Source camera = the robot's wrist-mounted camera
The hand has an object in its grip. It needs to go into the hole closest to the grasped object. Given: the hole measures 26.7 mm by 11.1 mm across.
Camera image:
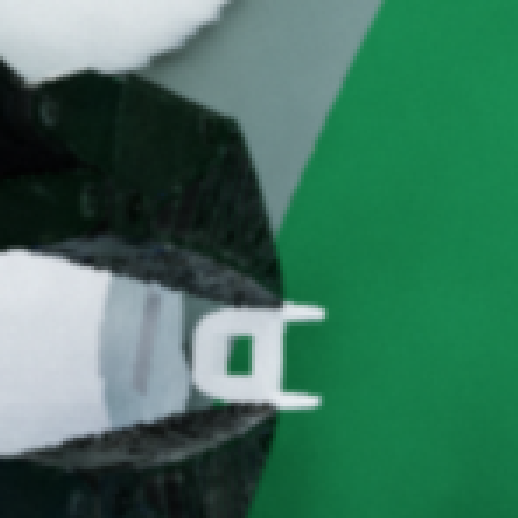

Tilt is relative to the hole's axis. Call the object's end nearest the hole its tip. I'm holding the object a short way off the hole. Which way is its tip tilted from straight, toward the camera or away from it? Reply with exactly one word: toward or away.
away
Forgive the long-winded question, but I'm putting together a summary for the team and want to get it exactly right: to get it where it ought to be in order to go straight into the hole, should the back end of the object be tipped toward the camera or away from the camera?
Away
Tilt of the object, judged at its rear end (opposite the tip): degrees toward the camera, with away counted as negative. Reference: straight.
16°
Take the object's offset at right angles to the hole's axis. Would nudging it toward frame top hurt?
No
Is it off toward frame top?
No
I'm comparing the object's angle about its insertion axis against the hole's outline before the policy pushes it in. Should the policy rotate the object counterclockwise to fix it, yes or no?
No.
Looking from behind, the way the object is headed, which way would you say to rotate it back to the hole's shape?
Clockwise.
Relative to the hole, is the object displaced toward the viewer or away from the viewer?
Toward the viewer
